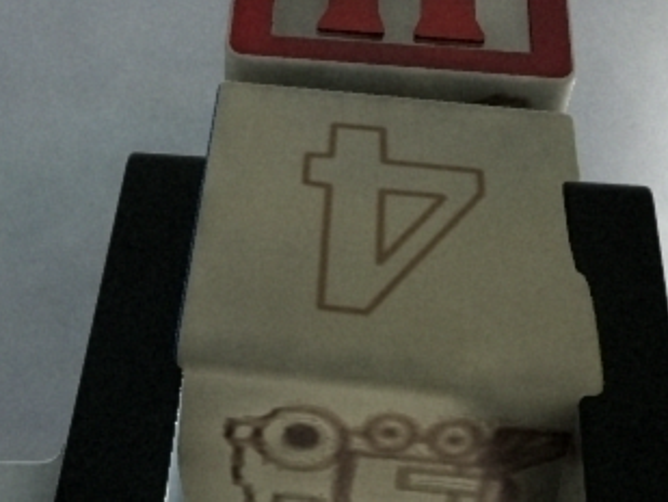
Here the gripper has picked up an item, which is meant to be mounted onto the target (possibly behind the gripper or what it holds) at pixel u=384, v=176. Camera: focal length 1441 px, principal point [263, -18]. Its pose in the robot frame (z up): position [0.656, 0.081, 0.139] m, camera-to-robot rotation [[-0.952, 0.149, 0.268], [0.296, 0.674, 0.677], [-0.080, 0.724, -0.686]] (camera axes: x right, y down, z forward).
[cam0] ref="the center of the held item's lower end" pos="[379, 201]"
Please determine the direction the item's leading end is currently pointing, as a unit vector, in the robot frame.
[0.03, 0.13, -0.99]
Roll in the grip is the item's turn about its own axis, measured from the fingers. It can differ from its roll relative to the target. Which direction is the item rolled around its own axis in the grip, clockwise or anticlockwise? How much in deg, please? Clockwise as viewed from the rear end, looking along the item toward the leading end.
2° clockwise
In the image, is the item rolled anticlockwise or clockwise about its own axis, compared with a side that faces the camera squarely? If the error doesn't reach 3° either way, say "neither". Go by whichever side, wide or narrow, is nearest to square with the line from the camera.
Clockwise
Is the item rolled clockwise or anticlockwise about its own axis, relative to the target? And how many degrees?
1° clockwise
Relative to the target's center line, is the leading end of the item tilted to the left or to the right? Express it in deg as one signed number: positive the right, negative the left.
0
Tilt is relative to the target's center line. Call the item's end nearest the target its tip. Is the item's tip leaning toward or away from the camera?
It's leaning away from the camera.
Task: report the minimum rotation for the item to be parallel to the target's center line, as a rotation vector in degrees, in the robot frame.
[-7, 2, 0]
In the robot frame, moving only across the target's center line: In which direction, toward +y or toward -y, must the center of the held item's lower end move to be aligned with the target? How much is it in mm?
0.2 mm +y
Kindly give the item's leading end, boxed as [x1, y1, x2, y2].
[211, 70, 574, 315]
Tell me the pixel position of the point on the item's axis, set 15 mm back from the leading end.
[374, 336]
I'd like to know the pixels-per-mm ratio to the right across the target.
10.9
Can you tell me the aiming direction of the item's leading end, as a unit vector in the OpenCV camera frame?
[0.09, -0.63, 0.77]
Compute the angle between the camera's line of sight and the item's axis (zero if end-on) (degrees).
47
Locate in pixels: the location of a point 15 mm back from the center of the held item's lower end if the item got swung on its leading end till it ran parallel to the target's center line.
[375, 350]
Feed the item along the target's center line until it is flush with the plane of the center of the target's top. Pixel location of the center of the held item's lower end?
[380, 175]
